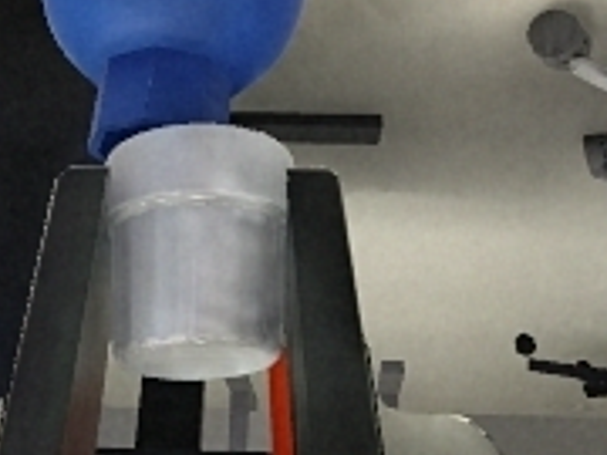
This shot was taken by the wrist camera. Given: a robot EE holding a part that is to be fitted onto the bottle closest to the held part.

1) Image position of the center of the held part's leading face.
(200, 163)
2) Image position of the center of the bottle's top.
(157, 152)
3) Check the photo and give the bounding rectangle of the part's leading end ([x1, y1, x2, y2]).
[106, 120, 292, 199]
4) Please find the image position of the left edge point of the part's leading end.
(105, 161)
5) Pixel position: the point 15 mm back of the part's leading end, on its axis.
(198, 283)
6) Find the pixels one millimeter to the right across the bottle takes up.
7.2
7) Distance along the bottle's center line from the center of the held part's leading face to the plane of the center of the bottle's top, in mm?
3.4 mm
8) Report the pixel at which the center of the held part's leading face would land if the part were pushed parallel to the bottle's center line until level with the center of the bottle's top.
(202, 140)
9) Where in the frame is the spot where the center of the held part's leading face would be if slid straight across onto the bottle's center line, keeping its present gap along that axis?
(154, 175)
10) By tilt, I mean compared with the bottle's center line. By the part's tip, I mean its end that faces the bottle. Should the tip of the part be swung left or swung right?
It should be swung right.
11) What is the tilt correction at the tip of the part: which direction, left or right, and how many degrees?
Right, 3°
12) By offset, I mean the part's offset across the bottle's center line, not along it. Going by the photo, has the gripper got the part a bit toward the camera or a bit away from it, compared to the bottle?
A bit toward the camera, 4.9 mm.
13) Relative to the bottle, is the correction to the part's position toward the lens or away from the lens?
Away from the lens
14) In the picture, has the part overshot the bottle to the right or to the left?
It has overshot to the right.
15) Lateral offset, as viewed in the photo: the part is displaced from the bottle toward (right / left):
Right
